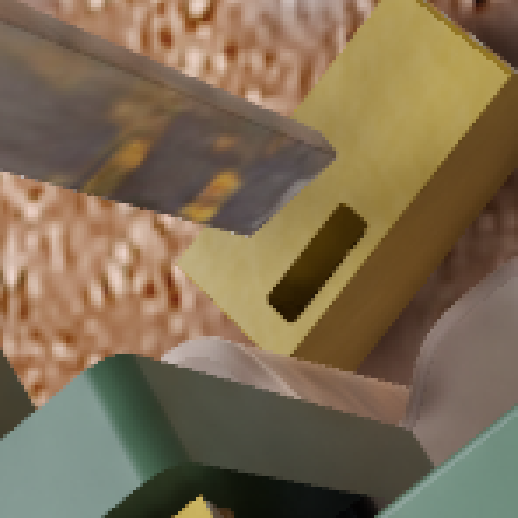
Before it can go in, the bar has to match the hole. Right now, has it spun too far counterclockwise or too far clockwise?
clockwise
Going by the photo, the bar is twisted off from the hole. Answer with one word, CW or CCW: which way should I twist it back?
CCW
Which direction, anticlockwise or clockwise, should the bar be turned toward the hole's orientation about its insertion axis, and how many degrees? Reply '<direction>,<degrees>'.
anticlockwise,10.2
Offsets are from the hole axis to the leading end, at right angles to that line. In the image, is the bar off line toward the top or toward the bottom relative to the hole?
Toward the top
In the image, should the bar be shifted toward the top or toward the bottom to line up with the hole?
Toward the bottom
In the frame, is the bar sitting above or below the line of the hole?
Above
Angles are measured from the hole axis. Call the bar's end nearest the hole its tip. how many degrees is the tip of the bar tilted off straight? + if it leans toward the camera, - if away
-1.7°
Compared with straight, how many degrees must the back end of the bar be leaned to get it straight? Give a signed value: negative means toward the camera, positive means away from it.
+1.7°
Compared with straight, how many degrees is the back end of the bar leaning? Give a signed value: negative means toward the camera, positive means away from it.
-1.7°
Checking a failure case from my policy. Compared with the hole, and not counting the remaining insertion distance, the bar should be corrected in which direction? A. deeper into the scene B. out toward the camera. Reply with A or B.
B
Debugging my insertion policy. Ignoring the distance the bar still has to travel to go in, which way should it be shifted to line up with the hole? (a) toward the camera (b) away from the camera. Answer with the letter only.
a
